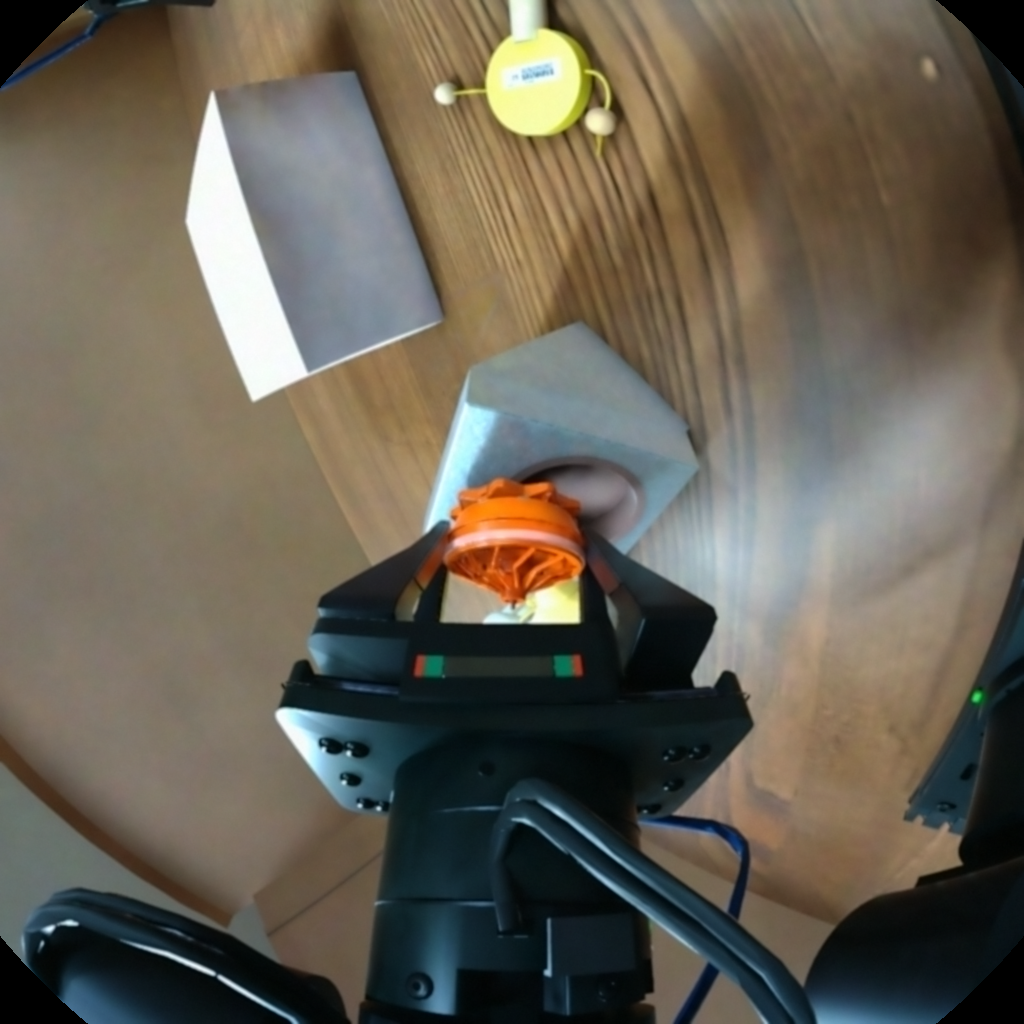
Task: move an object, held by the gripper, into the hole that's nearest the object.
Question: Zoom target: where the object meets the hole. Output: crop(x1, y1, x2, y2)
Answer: crop(270, 340, 700, 770)
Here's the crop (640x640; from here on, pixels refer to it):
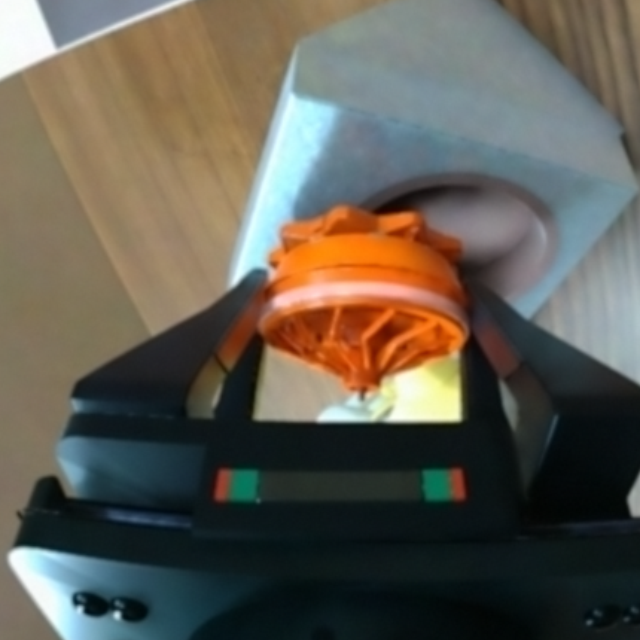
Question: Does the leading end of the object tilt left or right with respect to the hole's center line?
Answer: Right
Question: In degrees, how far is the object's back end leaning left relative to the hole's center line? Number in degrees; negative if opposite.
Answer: 3
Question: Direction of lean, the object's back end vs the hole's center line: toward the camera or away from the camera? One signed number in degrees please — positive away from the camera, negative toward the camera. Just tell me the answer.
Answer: 14
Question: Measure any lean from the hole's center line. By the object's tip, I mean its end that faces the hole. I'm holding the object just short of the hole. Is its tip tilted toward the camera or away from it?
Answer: Toward the camera.
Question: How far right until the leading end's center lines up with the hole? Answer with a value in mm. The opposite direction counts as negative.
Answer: 22.0
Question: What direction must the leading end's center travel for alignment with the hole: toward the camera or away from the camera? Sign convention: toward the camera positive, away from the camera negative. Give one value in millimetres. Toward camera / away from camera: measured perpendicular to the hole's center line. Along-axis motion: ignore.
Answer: -12.4
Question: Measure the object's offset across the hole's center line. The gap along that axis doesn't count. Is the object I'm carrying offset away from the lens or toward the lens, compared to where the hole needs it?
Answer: It's offset toward the lens.
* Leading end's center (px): (365, 254)
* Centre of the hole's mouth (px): (447, 255)
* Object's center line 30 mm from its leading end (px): (362, 365)
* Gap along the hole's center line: 8.2 mm
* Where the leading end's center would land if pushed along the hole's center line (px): (365, 230)
